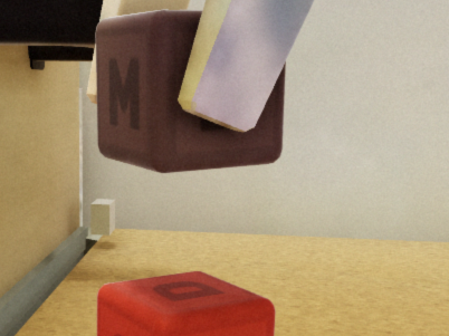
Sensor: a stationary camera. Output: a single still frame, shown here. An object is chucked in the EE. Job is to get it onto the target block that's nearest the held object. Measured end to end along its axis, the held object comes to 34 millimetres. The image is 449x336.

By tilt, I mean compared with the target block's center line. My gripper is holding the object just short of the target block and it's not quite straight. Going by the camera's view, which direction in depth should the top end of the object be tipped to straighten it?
Away from the camera
